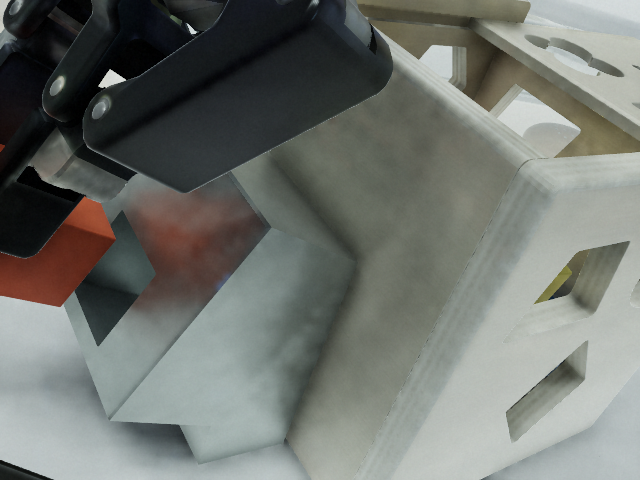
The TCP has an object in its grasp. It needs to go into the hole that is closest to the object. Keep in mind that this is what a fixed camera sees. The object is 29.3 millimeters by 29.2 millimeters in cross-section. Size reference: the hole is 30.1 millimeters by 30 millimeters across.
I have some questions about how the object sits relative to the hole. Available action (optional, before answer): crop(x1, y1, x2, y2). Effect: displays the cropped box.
crop(0, 100, 310, 410)
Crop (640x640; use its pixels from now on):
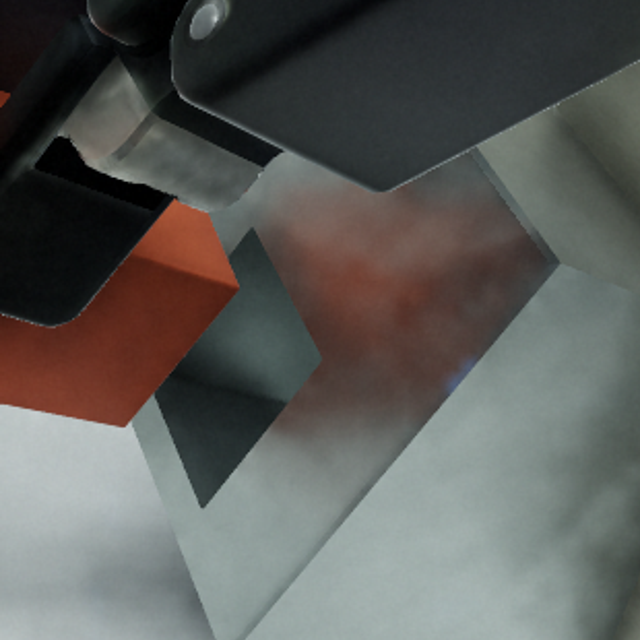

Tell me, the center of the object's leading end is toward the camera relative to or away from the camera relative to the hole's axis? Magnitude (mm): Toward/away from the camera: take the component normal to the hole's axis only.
away, 10 mm

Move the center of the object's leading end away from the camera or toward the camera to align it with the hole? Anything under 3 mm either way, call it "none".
toward

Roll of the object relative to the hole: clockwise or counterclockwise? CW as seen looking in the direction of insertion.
clockwise

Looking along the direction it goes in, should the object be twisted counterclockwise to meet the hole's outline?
Yes.

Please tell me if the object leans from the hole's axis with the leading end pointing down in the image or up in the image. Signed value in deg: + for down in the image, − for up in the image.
0

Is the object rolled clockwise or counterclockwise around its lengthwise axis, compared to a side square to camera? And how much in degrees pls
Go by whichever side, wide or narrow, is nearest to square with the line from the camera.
clockwise, 35 degrees
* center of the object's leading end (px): [156, 291]
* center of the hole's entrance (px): [227, 364]
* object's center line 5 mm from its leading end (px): [126, 282]
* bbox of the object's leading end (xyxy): [80, 158, 243, 430]
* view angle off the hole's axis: 55 degrees
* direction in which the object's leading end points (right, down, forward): [0.59, 0.25, 0.77]
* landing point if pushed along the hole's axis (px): [203, 304]
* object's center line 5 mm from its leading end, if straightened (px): [126, 283]
